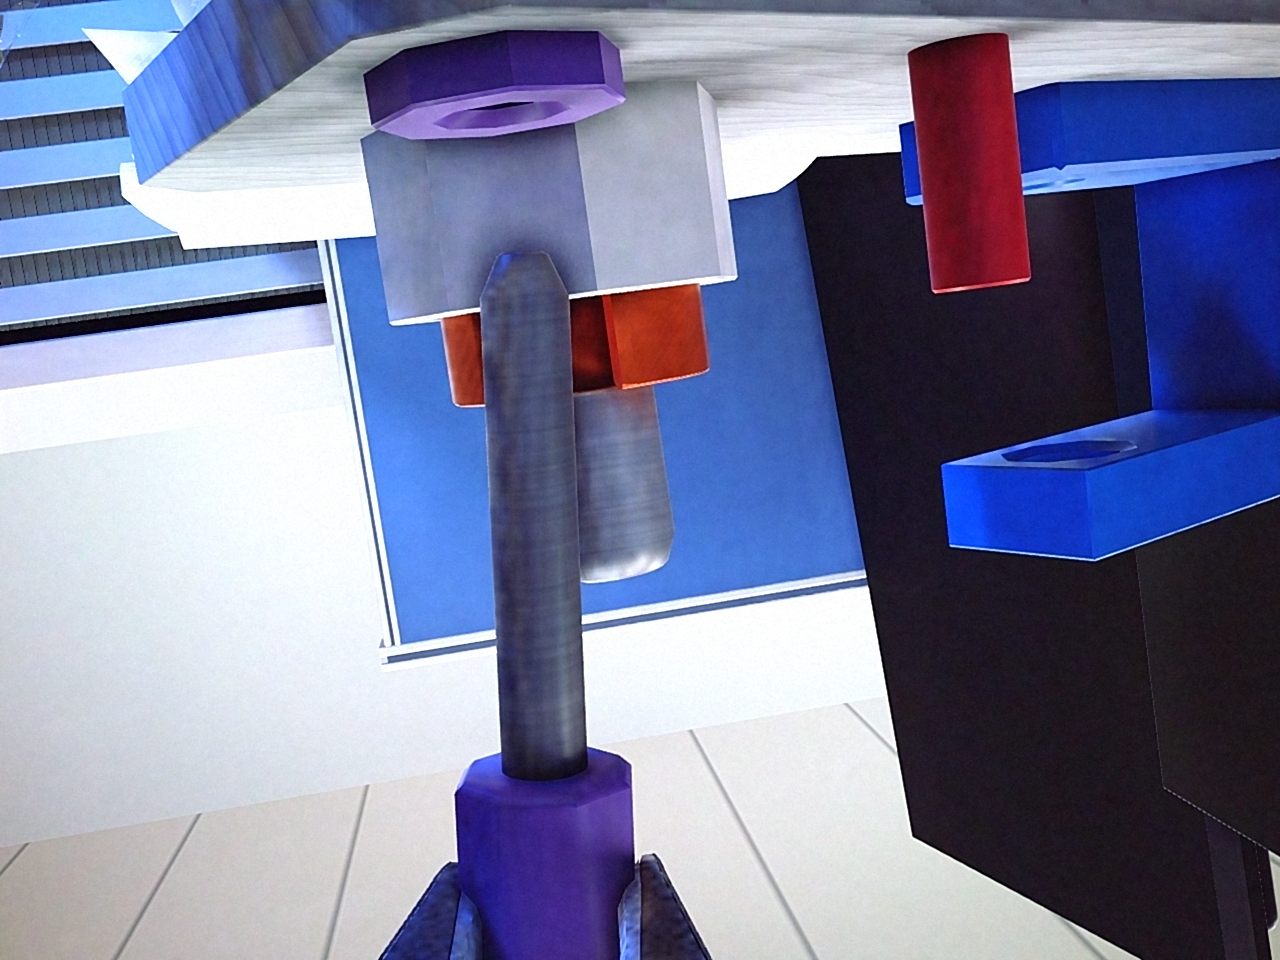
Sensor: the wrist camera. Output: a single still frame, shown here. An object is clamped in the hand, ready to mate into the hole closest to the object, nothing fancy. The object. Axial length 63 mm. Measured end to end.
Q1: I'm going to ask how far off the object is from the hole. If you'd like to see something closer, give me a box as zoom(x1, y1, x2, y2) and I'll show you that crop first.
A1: zoom(120, 0, 900, 780)
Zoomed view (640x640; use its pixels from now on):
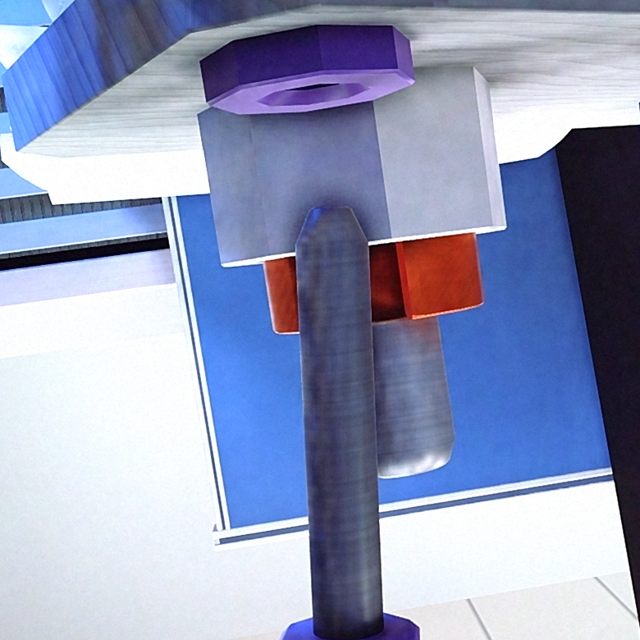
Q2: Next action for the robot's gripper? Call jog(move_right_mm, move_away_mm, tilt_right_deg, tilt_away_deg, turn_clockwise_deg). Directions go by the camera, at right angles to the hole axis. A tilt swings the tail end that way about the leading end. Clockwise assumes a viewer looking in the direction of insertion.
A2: jog(-0.1, -1.7, 6, 2, 0)
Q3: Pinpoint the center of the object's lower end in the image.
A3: (330, 207)
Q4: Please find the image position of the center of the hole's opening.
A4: (312, 94)
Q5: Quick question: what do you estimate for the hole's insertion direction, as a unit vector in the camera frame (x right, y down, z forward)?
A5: [-0.13, -0.98, -0.13]
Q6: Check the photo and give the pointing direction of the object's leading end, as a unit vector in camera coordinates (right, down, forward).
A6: [-0.04, -1.00, -0.09]
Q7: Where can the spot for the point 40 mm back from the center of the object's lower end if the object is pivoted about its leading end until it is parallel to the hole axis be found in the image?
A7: (388, 608)
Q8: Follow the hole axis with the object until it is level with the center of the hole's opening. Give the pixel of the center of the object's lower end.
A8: (314, 97)
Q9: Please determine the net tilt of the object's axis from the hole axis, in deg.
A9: 6.1°
